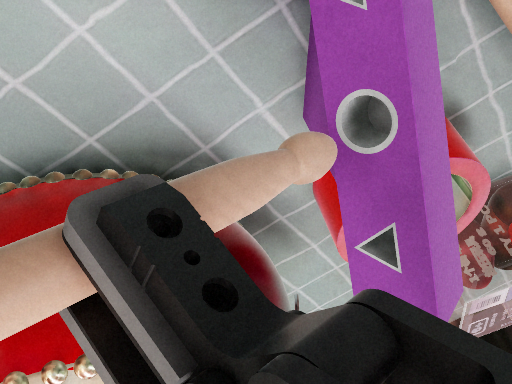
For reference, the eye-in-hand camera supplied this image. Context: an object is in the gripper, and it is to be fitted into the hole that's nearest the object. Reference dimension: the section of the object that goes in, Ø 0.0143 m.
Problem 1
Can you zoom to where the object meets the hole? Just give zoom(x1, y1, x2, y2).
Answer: zoom(160, 0, 460, 300)
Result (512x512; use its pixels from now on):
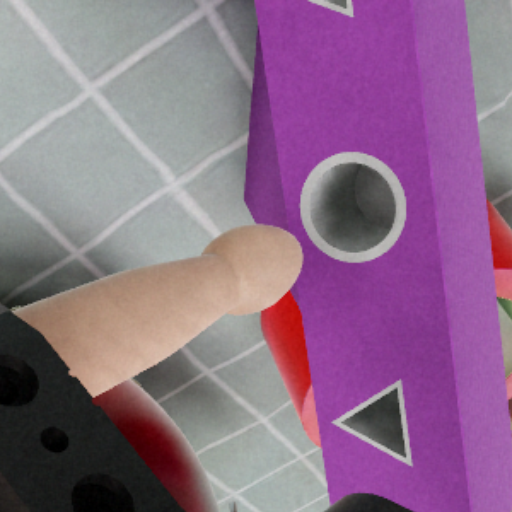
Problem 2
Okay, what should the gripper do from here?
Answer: Tilt the object's back end 14.1° to the near side, pivoting on its leading end. Shift the object 2.3 mm toward the top of the picture. Then guide it straight in.
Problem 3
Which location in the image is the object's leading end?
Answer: (288, 250)
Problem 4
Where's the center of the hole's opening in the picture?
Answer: (351, 208)
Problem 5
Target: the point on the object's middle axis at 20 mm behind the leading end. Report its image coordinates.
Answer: (213, 284)
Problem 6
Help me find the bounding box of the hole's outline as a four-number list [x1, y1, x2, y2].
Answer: [309, 162, 395, 252]
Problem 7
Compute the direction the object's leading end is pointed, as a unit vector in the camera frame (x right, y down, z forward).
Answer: [0.68, -0.32, 0.66]
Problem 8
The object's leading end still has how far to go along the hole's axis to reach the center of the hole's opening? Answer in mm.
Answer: 33.7 mm
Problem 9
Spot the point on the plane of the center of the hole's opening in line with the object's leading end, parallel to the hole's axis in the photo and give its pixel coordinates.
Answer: (356, 218)
